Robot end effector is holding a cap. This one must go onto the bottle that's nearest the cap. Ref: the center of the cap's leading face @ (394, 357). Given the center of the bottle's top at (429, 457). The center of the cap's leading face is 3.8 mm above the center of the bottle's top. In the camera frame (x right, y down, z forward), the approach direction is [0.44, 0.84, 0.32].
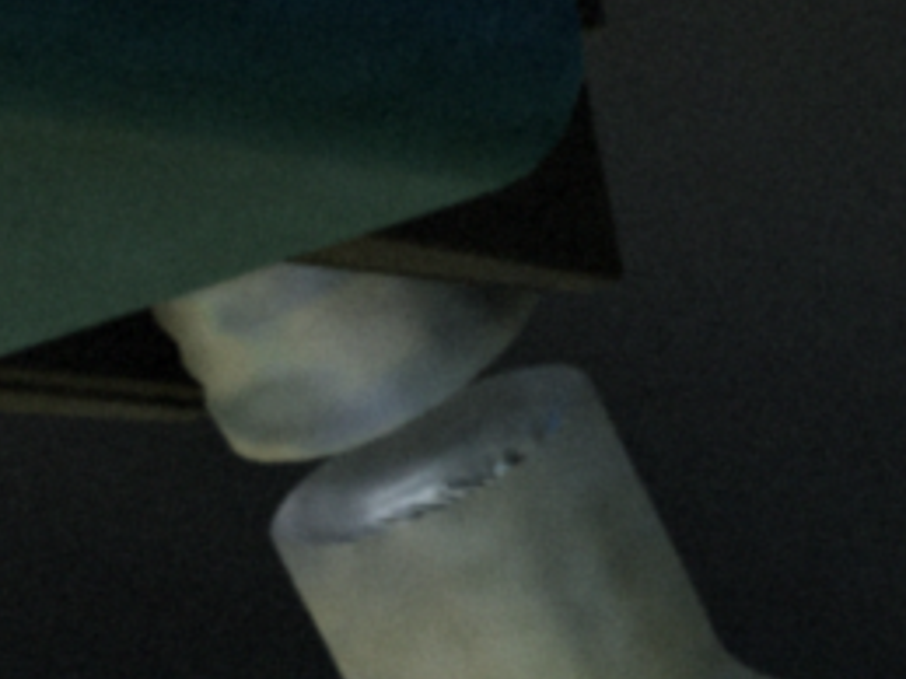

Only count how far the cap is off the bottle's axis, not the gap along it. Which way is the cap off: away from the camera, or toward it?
away
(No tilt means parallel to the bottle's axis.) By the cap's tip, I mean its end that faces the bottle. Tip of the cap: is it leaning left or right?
Right.
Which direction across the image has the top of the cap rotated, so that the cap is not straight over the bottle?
Left
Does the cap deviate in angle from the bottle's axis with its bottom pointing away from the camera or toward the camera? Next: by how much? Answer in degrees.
Away, 5°
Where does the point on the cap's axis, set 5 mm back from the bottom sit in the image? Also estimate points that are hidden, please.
(362, 306)
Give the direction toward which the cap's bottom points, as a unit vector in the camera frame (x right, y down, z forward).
[0.49, 0.77, 0.40]
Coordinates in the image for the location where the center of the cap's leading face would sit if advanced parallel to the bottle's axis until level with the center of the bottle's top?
(416, 399)
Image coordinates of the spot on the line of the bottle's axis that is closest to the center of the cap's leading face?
(407, 415)
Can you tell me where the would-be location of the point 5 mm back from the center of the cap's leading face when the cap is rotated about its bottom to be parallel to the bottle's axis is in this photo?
(366, 302)
